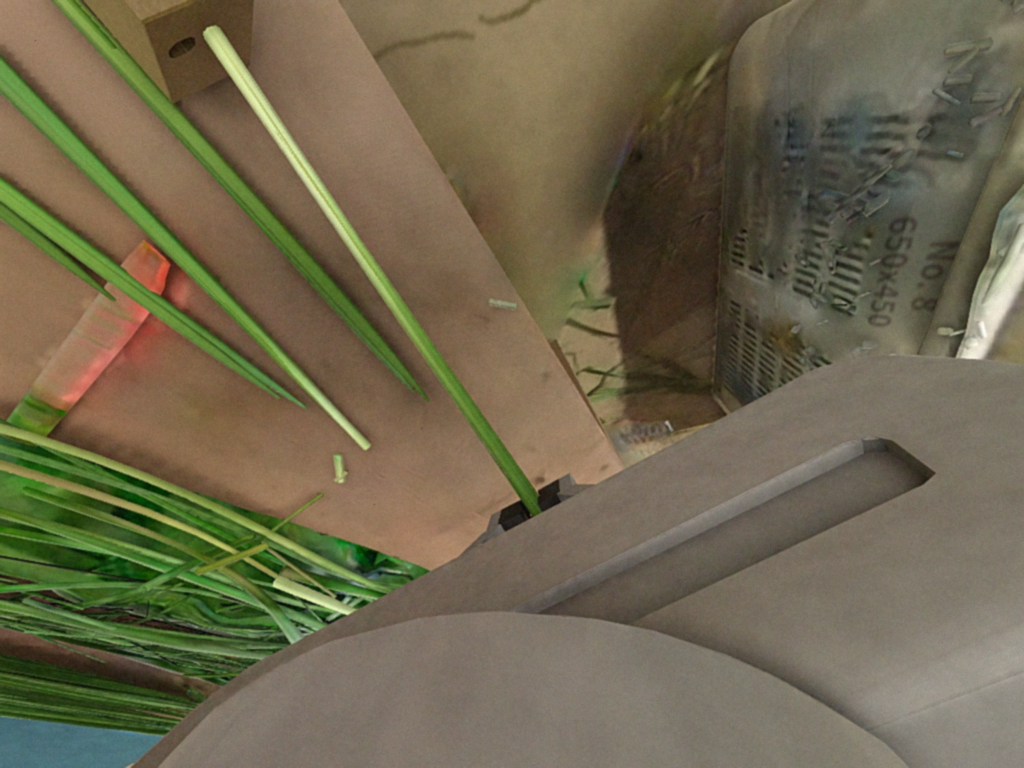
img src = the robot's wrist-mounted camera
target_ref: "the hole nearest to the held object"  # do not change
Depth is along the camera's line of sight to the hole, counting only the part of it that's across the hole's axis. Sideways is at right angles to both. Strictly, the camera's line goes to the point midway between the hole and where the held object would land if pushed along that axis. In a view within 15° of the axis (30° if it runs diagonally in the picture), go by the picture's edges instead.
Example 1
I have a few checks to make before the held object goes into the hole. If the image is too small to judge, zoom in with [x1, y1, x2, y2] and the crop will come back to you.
[110, 0, 310, 200]
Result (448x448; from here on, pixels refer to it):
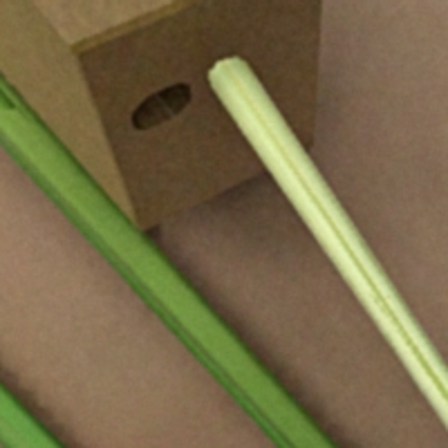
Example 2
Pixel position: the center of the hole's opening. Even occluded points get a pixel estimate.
[161, 107]
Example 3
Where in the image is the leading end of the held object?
[221, 64]
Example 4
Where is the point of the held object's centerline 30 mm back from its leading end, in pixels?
[401, 329]
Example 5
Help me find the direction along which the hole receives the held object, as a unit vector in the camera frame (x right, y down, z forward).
[-0.48, -0.70, -0.53]
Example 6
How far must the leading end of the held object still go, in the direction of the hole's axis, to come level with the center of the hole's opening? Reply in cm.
0.28 cm
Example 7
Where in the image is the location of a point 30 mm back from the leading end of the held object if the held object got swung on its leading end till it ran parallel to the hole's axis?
[425, 335]
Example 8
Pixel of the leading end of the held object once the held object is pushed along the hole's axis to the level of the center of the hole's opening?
[199, 34]
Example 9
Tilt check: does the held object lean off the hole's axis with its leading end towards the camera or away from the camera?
Away
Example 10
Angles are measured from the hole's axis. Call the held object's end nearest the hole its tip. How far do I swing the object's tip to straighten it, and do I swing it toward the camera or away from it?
13°, toward the camera
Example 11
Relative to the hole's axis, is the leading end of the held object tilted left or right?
Right
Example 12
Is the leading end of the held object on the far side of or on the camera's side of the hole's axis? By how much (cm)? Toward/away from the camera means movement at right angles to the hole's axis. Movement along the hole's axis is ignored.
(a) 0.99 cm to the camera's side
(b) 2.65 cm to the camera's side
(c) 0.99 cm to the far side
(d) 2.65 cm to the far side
a
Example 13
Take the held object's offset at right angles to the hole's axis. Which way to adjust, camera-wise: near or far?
Far.
